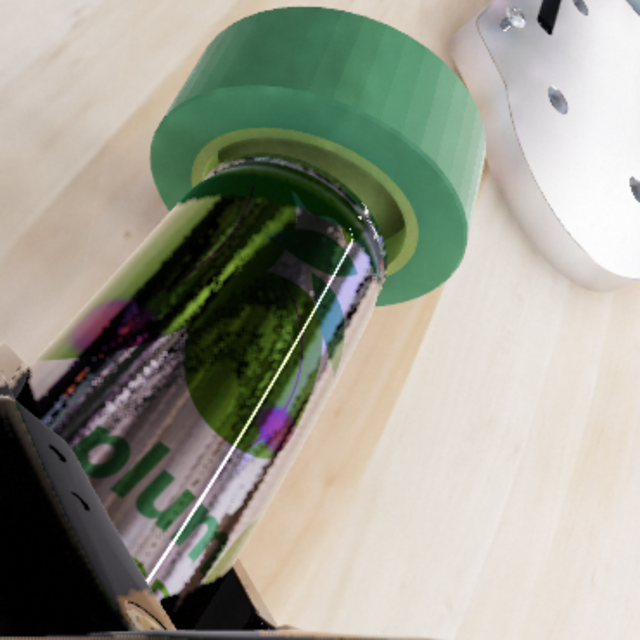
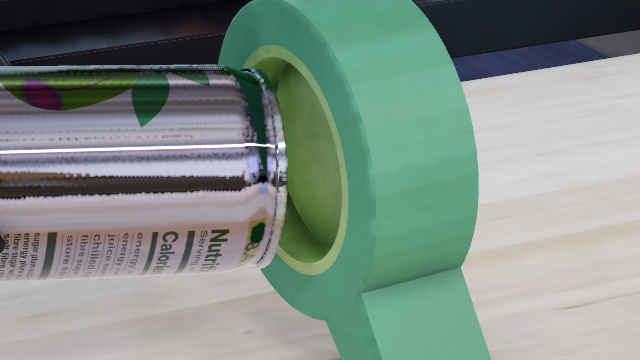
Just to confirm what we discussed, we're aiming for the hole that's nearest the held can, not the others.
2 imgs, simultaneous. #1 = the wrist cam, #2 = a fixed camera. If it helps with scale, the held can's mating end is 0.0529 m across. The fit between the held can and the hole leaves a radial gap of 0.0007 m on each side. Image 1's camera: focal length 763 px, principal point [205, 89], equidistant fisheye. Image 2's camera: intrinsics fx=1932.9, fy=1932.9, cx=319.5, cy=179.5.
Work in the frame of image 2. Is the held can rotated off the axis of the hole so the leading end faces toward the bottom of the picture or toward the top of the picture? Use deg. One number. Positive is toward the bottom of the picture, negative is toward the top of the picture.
+11
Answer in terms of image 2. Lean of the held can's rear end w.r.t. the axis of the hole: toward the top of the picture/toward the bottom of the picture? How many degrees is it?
11 deg up
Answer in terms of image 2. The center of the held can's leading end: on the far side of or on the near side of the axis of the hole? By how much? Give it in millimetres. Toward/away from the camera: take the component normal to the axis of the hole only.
0 mm
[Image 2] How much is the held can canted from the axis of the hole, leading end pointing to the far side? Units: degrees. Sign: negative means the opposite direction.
-9
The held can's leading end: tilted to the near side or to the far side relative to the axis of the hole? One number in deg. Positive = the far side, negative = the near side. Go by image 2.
-9
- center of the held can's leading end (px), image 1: [288, 240]
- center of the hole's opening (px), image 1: [301, 214]
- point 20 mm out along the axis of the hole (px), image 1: [275, 277]
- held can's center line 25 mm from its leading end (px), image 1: [243, 306]
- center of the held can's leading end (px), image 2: [258, 167]
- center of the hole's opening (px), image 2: [288, 160]
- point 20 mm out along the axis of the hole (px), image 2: [219, 176]
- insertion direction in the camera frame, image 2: [0.87, -0.20, 0.46]
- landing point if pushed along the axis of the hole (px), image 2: [287, 161]
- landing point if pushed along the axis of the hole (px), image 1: [299, 213]
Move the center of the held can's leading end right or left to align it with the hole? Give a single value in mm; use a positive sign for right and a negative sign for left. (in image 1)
0
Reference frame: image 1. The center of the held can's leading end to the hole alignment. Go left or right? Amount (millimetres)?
0 mm
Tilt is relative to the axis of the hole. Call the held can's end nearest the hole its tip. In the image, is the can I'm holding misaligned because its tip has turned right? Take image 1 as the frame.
Yes
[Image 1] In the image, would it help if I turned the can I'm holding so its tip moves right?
No
